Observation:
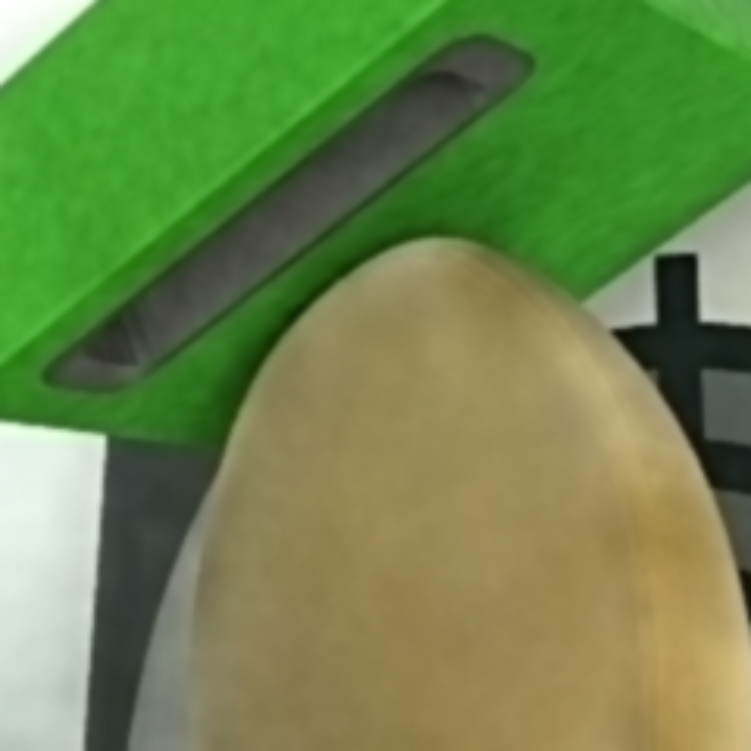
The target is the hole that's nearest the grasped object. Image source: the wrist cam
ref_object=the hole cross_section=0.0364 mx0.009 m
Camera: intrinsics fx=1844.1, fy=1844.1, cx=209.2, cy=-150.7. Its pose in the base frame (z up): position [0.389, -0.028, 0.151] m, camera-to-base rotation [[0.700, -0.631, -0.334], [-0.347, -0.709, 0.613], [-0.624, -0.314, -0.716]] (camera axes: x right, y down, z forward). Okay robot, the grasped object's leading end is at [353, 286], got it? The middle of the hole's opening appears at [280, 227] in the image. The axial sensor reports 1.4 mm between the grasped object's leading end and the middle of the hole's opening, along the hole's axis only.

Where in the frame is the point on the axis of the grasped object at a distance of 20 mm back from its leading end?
[414, 528]

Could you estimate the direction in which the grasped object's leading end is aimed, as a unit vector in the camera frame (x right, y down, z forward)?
[-0.15, -0.66, 0.74]

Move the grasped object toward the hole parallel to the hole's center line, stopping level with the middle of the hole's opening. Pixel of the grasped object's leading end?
[346, 270]

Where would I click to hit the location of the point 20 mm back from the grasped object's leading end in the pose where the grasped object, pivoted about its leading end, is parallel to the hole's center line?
[466, 530]

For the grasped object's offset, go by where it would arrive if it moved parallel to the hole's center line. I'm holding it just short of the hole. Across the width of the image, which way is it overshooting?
To the right.

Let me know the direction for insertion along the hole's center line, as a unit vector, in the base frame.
[0.00, 1.00, 0.00]

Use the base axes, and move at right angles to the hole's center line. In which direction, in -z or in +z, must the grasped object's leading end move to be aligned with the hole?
+z

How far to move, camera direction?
11.4 mm toward the camera.

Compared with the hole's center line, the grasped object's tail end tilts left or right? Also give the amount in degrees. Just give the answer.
9 degrees left

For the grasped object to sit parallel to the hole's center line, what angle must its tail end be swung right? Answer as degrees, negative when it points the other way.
9

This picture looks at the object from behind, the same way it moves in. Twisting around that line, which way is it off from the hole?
Counterclockwise.

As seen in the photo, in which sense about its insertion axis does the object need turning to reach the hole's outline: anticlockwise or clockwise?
clockwise

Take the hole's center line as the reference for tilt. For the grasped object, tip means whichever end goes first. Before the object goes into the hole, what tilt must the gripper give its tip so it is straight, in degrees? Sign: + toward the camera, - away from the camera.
+10°

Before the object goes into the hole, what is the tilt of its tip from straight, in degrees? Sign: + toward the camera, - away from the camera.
-10°

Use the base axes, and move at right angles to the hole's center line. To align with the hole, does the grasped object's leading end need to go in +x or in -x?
+x

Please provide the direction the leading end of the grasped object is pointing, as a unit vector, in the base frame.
[0.06, 0.97, -0.23]

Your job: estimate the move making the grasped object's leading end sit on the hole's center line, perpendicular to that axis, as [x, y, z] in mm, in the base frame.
[2.6, 0.0, 11.5]
